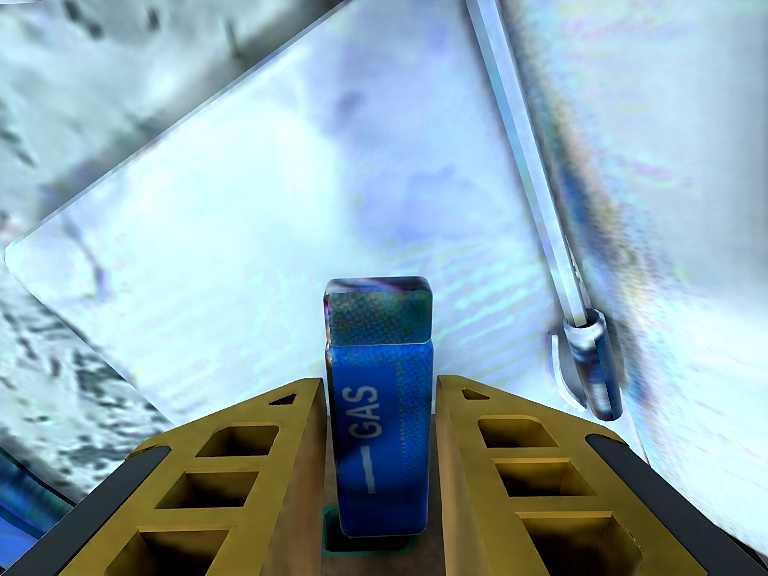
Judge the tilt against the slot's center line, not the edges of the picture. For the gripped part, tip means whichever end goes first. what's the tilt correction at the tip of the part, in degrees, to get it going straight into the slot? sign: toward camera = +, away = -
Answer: -6°

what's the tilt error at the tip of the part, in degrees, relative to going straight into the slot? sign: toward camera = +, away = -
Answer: +6°

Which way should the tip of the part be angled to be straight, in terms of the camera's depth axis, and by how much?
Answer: Away from the camera, 6°

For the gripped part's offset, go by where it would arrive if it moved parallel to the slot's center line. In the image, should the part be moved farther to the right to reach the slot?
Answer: No

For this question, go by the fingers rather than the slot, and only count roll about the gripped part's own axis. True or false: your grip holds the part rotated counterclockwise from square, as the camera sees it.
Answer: True
